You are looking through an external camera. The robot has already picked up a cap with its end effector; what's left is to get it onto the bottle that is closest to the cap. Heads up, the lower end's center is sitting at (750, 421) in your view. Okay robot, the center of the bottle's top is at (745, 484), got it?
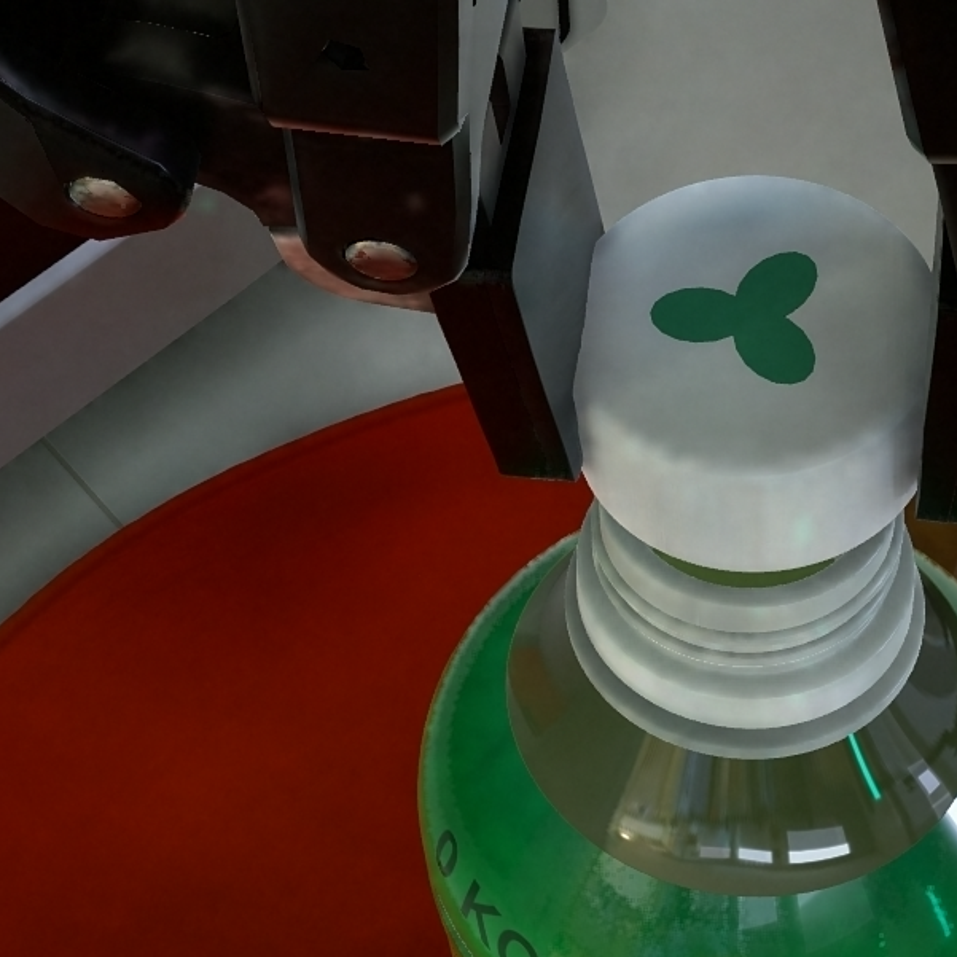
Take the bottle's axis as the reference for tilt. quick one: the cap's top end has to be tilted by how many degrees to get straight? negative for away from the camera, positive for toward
-6°
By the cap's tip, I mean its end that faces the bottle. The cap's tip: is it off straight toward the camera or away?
Away, by 6°.
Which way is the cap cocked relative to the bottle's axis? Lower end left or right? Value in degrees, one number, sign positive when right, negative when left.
+2
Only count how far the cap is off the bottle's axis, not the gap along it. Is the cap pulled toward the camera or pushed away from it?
pushed
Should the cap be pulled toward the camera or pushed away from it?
pulled
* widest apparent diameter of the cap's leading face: 364 px
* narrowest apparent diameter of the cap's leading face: 298 px
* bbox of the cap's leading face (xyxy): [573, 278, 937, 577]
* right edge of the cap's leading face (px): (937, 425)
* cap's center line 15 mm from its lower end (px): (746, 325)
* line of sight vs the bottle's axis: 35 degrees
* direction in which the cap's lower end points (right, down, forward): [0.25, 0.54, 0.80]
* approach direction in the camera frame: [0.20, 0.61, 0.76]
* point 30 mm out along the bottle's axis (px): (754, 258)
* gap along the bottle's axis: 4.4 mm
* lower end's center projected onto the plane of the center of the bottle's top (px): (749, 451)
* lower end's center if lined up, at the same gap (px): (746, 455)
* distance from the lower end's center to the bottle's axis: 3.6 mm
